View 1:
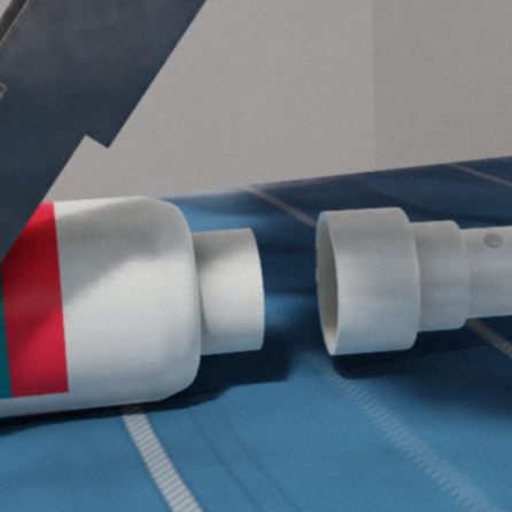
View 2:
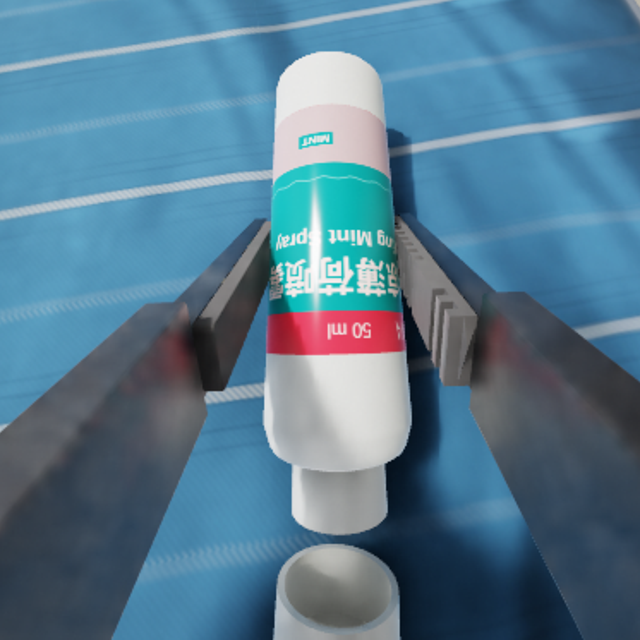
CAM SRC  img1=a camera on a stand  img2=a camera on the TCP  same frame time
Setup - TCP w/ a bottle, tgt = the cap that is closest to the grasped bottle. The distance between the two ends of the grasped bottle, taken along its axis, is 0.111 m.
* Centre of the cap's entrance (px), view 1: (326, 283)
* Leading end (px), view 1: (253, 288)
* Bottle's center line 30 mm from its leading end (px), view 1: (71, 304)
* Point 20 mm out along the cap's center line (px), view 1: (208, 291)
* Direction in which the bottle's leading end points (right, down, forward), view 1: [0.97, -0.07, 0.24]
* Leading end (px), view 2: (339, 506)
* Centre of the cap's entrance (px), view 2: (337, 581)
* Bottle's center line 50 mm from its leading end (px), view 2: (333, 277)
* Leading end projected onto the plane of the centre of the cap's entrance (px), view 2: (338, 581)
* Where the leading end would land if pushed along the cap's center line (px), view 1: (326, 283)
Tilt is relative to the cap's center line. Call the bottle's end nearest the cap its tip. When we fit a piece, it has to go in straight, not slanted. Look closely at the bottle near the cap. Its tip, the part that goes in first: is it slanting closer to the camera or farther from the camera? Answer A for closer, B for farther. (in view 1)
B
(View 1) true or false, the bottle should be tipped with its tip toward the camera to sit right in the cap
true
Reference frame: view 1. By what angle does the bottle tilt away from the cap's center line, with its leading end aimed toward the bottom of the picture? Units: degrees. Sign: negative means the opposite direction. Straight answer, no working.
-1
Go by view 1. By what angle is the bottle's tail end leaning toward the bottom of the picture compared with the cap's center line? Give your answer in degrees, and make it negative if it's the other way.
+1
